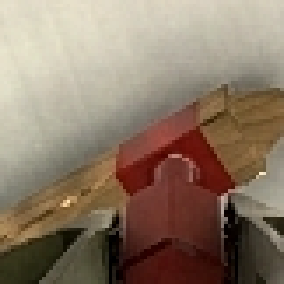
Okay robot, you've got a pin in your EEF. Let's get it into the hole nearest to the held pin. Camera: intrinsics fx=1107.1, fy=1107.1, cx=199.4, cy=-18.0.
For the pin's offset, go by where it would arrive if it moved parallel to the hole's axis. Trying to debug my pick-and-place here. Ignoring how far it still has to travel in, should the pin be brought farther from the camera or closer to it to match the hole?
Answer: Farther

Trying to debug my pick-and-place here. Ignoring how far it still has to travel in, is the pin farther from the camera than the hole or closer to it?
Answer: Closer

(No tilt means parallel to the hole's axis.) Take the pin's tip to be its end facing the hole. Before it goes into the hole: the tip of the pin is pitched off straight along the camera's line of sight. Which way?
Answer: Toward the lens

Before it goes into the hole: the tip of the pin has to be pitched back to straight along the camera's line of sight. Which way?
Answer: Away from the lens

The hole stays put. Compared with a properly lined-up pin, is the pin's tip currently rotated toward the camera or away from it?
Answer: The tip is rotated 4° toward the camera.
